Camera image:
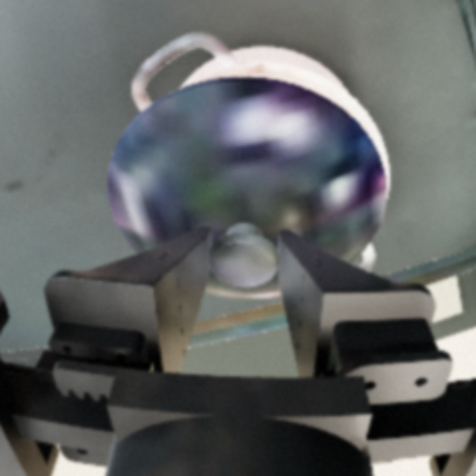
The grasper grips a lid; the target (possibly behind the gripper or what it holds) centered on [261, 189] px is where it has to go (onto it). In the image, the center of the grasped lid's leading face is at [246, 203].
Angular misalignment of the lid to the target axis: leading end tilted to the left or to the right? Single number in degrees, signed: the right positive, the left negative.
-1.1
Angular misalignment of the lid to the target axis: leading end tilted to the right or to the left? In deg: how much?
1.1° left
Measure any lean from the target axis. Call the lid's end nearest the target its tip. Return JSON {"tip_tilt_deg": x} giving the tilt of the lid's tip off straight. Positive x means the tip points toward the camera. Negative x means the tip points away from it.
{"tip_tilt_deg": 10.2}
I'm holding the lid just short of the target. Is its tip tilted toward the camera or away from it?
Toward the camera.
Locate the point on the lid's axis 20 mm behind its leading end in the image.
[244, 237]
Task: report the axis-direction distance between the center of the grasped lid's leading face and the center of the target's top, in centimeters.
1.18
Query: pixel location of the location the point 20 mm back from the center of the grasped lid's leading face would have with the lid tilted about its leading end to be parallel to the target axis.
[244, 229]
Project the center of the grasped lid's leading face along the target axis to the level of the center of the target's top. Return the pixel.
[247, 190]
